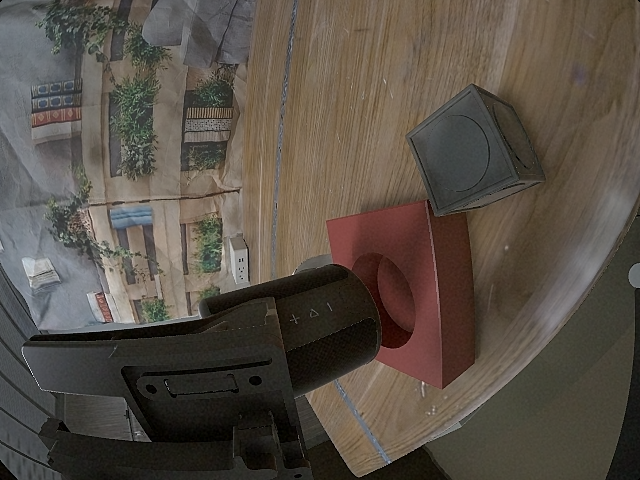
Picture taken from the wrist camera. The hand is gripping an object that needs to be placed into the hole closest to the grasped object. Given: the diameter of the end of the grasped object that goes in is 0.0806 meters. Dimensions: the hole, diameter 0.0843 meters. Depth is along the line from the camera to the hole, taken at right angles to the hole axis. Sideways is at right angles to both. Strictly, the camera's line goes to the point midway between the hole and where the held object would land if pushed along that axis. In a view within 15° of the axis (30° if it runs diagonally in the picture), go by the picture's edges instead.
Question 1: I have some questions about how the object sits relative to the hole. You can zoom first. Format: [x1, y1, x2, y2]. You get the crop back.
[250, 160, 490, 400]
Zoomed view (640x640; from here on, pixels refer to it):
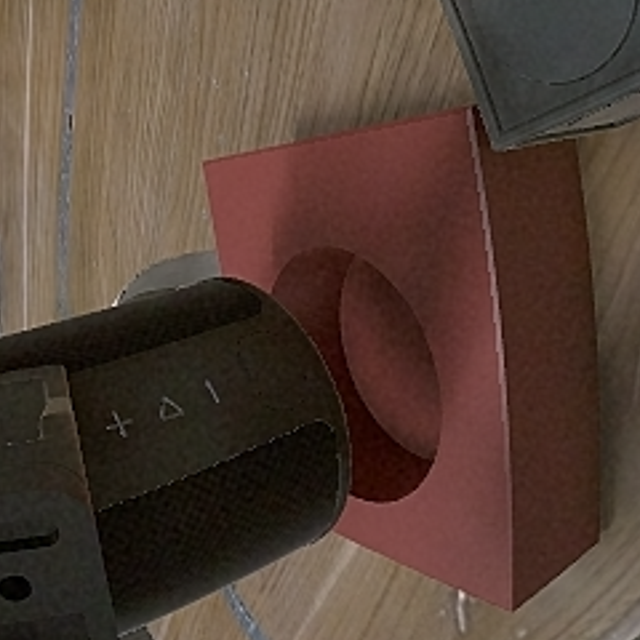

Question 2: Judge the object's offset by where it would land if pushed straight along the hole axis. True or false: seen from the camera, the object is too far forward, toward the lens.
True

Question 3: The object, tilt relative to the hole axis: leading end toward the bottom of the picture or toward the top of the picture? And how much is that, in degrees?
2° up

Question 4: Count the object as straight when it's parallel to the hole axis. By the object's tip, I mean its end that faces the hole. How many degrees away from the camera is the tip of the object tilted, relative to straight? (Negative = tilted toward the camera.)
2°

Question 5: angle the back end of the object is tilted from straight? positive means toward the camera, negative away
+2°
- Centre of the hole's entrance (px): (343, 378)
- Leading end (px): (260, 410)
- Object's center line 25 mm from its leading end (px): (185, 440)
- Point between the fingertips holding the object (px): (64, 527)
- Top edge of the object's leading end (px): (211, 285)
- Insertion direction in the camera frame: [0.87, -0.17, 0.46]
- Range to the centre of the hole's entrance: 23.1 cm
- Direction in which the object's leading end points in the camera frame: [0.85, -0.19, 0.50]
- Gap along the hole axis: 33.6 mm
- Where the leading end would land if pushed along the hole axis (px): (351, 377)
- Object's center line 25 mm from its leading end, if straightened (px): (183, 437)
